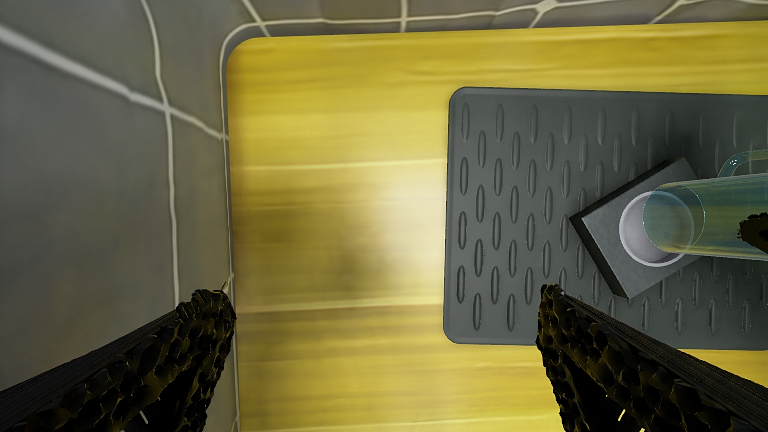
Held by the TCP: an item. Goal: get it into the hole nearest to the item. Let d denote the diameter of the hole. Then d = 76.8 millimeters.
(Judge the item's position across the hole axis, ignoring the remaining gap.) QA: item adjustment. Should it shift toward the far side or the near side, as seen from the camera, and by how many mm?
Near side, 11.9 mm
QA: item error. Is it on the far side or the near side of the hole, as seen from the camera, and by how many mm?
Far side, 11.9 mm
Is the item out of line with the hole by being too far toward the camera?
No
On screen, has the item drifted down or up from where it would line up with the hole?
Up
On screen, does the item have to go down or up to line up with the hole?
Down
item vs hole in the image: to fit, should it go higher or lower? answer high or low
low
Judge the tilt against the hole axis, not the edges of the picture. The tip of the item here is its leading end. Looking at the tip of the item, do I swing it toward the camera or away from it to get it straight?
Away
